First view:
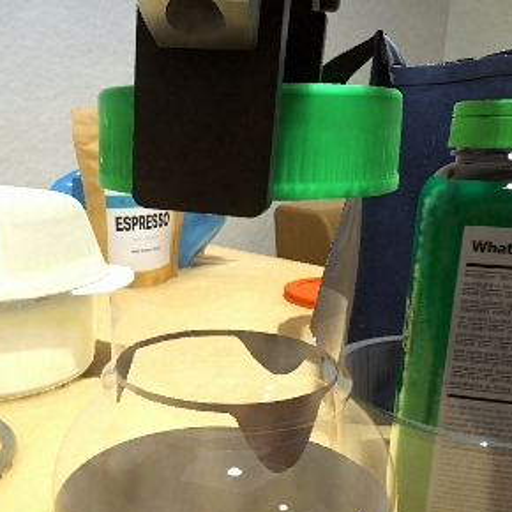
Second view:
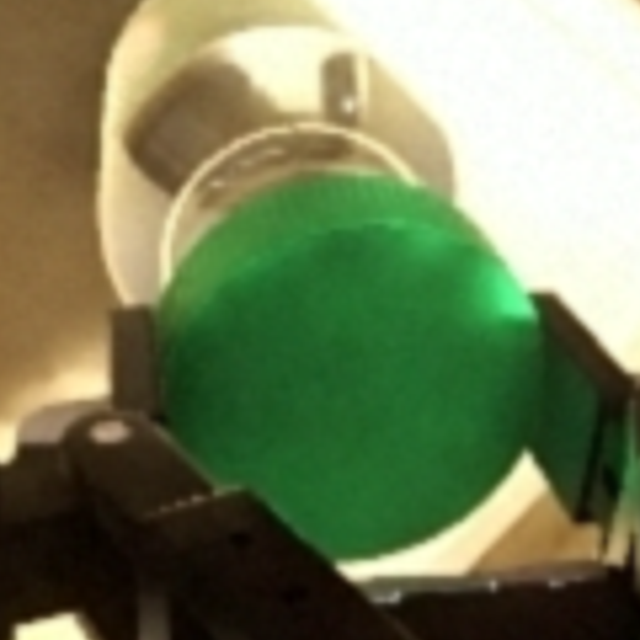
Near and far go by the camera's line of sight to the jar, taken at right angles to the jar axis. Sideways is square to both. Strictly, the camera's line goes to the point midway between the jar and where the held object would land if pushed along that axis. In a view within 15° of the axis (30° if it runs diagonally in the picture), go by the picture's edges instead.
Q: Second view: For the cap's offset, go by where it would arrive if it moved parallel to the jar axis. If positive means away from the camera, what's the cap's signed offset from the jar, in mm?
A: -3.3 mm
